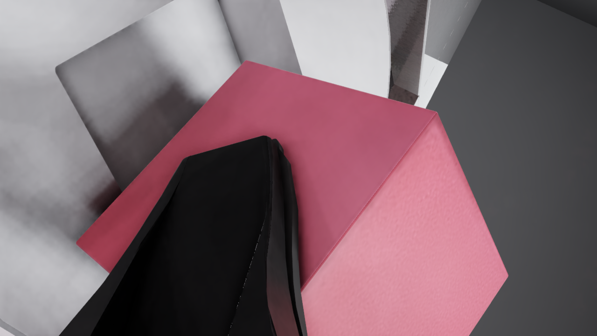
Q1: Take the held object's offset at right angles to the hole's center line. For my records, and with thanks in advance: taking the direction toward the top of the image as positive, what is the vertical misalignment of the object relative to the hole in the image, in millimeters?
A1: -23 mm
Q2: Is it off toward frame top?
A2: No
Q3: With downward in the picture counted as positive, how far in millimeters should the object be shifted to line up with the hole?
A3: -23 mm
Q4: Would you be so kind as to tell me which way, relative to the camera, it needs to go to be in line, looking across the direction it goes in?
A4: Toward the camera
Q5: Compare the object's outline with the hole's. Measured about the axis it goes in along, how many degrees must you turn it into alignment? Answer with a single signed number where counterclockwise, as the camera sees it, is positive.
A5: -14 degrees
